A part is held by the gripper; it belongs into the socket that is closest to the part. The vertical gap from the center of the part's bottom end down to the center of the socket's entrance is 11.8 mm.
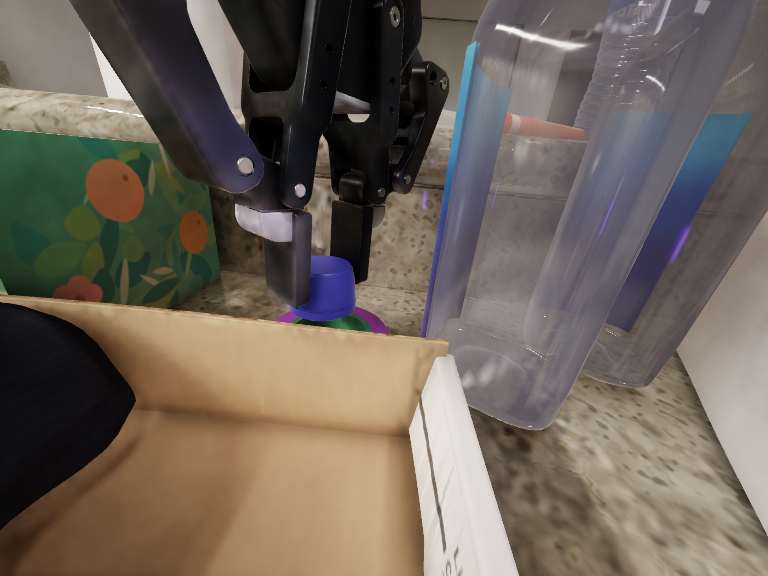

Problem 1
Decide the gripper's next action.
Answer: Shift the part 2.9 mm right and 3.9 mm towards the camera. Then guide it straight in.

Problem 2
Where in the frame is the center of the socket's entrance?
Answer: (329,330)

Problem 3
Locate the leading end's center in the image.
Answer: (323,305)

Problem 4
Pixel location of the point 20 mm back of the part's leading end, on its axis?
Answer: (322,267)

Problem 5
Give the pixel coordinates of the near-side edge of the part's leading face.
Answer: (322,322)

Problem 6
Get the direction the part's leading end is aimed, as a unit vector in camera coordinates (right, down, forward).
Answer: [-0.08, 0.91, 0.41]

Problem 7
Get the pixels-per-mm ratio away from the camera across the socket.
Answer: 1.1

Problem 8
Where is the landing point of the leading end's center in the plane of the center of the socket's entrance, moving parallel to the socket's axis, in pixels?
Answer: (323,326)

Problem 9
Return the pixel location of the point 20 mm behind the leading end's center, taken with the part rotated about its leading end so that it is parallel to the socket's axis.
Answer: (323,267)

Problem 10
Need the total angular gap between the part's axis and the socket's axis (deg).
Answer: 0°
